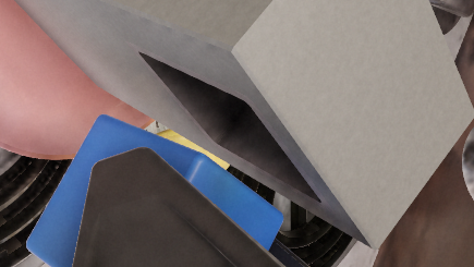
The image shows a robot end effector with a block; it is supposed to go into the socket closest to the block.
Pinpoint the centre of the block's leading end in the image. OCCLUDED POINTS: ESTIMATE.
(192, 162)
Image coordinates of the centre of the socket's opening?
(227, 125)
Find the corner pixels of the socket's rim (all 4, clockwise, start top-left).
(136, 50), (246, 101), (323, 204), (214, 142)
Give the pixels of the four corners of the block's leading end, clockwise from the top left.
(98, 109), (204, 151), (288, 216), (184, 170)
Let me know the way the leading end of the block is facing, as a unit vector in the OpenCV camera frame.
[0.48, -0.85, 0.19]
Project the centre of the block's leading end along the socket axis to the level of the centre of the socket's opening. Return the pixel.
(223, 125)
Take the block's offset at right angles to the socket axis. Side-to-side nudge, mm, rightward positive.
0.8 mm
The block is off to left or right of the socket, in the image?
Left
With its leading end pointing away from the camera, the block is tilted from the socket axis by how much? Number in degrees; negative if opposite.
-1
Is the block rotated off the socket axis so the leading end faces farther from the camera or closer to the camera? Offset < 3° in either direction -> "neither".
neither
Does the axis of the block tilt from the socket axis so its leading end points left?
Yes
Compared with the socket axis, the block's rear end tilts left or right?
Right
